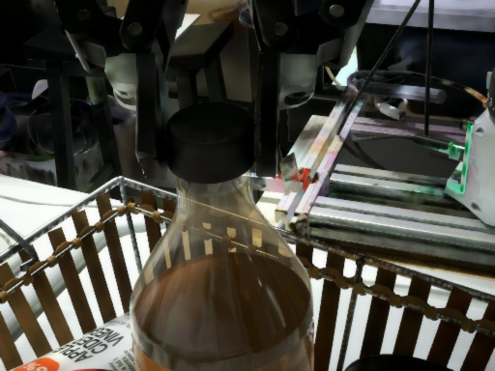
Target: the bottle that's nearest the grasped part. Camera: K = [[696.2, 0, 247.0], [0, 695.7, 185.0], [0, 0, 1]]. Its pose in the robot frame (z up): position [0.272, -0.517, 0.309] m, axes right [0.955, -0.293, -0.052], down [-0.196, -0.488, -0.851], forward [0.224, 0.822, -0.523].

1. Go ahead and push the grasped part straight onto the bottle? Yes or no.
No. Swing the grasped part's top 5° away from the camera, pivoting on its leading end. Shift the grasped part 0.6 mm toward the camera. Then slide it straight on.
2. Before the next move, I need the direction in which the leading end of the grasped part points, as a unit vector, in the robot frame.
[0.00, 0.10, -1.00]
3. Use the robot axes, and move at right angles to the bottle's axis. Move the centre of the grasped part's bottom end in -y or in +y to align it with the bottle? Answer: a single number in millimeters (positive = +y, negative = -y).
-0.6
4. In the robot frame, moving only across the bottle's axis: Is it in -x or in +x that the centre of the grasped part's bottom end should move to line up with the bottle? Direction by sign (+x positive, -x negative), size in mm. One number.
0.0
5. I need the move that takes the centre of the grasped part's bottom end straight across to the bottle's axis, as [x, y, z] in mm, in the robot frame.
[0.0, -0.6, 0.0]
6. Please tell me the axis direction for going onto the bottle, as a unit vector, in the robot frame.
[0.00, 0.00, -1.00]
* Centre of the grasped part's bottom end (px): [211, 158]
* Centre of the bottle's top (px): [213, 177]
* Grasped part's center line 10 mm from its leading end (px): [210, 132]
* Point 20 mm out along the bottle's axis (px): [209, 125]
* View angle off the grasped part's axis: 56°
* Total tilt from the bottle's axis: 6°
